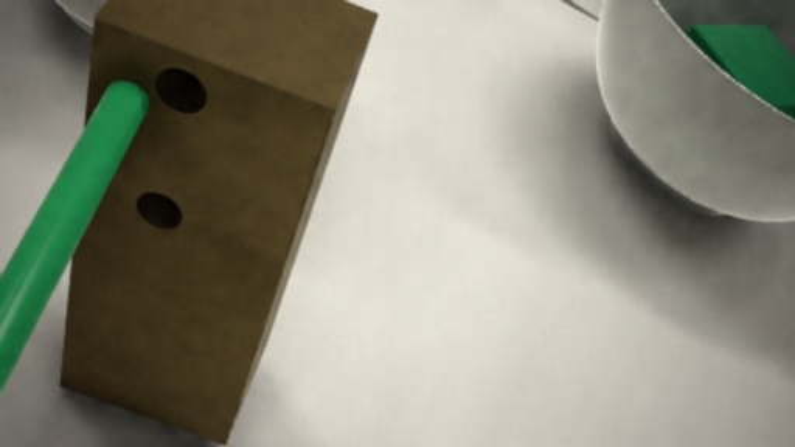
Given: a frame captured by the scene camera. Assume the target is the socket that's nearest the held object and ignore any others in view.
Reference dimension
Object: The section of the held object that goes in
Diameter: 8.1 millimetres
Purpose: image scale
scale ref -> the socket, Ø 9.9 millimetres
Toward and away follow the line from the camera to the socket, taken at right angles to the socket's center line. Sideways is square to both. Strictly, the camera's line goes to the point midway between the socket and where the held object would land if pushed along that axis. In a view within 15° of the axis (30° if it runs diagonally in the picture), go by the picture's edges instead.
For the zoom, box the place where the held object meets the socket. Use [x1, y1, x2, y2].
[40, 30, 240, 230]
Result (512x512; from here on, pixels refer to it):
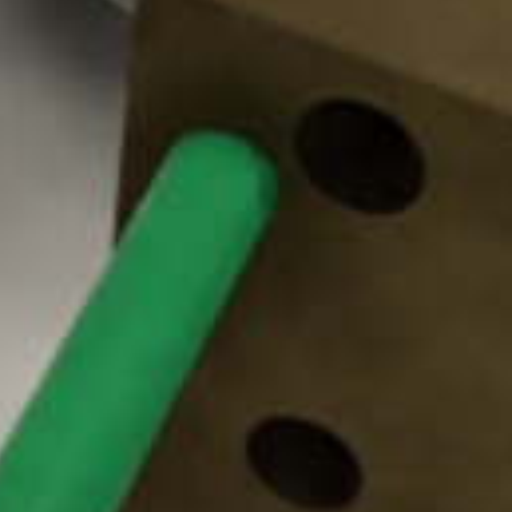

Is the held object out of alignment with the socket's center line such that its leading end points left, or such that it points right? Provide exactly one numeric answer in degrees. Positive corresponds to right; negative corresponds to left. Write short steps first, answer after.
Leading end at [223, 177]
30 mm back along its center line: [70, 466]
If it were straight, that would be at [28, 444]
The difference has a component of 47.5 px right
At about 16.63 px/mm, that's 47.5 / 16.63 = 2.9 mm
Its tail end leans asin(2.9 / 30) = 6° that way, so its leading end points left
Answer: -6

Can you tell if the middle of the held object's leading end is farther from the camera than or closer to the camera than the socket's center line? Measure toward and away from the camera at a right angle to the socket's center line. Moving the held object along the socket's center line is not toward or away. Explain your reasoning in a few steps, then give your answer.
Leading end at [223, 177], socket at [359, 157]
Gap along the axis ≈ 3.4 mm
Pushed straight in, it lands at [242, 151]
Its miss has a component of 61.2 px farther from the camera
Scale that way ≈ 10.28 px/mm
Offset = 61.2 / 10.28 = 6.0 mm
Answer: farther

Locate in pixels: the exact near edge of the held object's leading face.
[246, 143]

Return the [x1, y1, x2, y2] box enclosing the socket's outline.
[292, 98, 425, 214]

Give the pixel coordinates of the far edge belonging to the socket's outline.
[329, 199]

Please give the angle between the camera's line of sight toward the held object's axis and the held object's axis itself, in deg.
43°

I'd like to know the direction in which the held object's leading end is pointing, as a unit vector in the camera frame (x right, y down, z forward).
[0.12, -0.70, 0.71]
